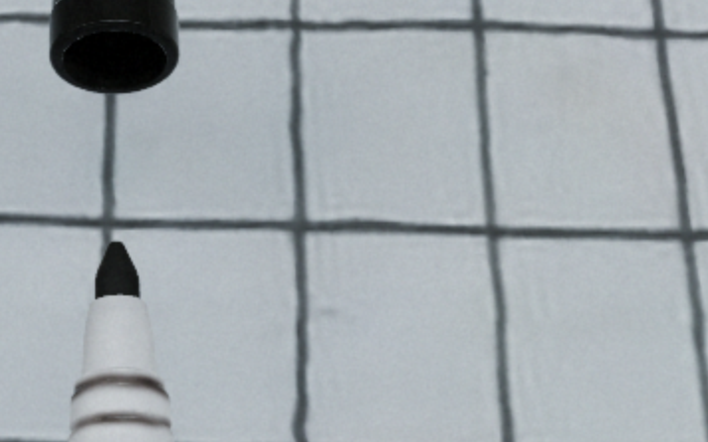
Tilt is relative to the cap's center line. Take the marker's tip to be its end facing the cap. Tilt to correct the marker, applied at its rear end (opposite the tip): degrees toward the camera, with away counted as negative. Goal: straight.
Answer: 4°
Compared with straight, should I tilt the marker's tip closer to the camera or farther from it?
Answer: Farther from the camera.
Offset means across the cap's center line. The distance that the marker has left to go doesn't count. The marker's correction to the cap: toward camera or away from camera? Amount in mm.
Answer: Toward camera, 4.0 mm.
